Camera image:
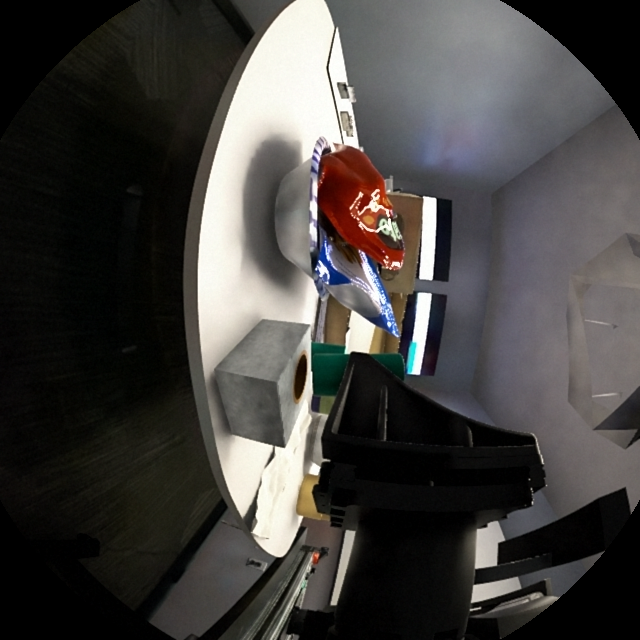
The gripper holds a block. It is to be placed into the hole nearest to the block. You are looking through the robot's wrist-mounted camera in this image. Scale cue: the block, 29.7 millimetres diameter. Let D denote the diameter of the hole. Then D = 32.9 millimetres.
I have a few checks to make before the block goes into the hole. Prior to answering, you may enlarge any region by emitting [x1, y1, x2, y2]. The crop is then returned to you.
[280, 300, 460, 480]
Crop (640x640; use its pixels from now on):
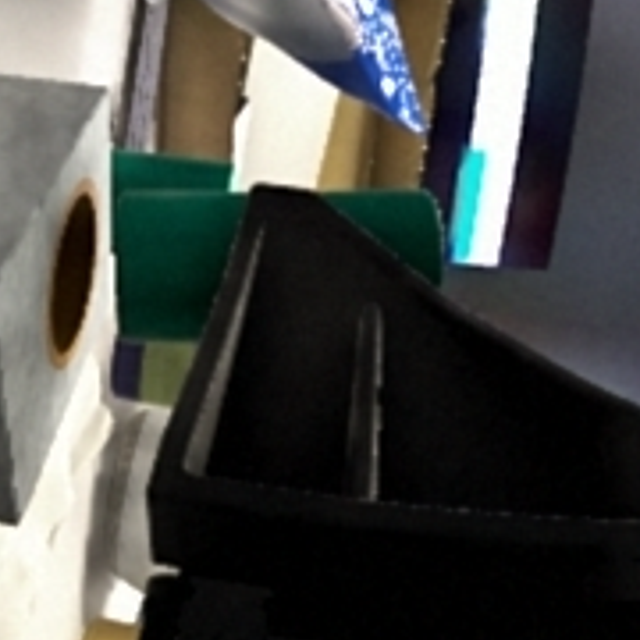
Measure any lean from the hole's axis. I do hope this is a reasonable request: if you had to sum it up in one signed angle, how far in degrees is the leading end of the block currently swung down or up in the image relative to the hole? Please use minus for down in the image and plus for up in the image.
-8°
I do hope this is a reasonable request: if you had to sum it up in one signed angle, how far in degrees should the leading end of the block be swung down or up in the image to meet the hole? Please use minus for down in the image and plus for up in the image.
+8°
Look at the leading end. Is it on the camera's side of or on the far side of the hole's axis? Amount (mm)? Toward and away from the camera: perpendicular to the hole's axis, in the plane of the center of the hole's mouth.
Can't tell exactly from this view: somewhere between 10.0 mm to the camera's side and 3.0 mm to the far side. A closer look or another angle would help.
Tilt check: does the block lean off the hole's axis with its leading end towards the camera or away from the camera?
Towards
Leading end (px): (120, 266)
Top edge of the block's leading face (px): (121, 190)
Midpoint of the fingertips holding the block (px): (281, 243)
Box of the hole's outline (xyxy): [50, 192, 96, 354]
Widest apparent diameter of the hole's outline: 164 px
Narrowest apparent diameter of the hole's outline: 39 px
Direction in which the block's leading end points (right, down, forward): [-1.00, 0.01, 0.07]
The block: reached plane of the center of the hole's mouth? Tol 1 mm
No
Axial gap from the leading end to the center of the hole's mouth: 9.3 mm
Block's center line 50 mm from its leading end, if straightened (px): (379, 299)
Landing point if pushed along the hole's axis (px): (74, 259)
